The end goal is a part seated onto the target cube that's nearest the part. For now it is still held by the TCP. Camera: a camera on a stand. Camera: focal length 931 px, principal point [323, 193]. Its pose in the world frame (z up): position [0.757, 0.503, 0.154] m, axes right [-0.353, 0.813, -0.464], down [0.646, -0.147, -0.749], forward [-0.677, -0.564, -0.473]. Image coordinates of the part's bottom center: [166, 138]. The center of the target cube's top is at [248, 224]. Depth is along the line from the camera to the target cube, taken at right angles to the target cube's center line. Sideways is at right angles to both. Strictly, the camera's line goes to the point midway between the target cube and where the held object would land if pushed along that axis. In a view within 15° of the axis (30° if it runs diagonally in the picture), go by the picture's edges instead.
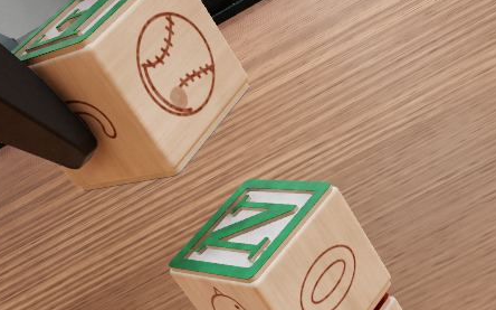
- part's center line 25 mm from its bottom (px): [94, 34]
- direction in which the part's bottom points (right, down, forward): [0.47, 0.75, 0.46]
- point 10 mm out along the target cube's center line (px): [223, 189]
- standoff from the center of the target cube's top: 25 mm
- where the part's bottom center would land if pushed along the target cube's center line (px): [229, 228]
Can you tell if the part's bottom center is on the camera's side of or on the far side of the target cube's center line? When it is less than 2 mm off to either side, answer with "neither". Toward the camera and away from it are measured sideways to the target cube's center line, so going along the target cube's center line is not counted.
far side
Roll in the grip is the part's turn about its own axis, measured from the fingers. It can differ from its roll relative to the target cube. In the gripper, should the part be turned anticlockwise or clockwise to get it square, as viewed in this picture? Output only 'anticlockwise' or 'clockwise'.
clockwise
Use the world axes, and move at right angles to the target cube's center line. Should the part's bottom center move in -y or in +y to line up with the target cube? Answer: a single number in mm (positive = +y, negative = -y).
5
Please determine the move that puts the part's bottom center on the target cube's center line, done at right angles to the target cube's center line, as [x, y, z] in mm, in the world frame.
[-0.3, 4.9, 0.0]
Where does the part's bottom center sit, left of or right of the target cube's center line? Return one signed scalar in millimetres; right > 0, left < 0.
-4
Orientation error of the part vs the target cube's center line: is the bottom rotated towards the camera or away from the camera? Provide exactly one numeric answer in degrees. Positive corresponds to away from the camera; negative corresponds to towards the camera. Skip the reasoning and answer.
-1
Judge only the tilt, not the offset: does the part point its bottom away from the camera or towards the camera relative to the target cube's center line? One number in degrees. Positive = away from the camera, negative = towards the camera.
-1
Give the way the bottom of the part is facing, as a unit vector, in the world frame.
[0.01, 0.01, -1.00]
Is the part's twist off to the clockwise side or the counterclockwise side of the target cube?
counterclockwise
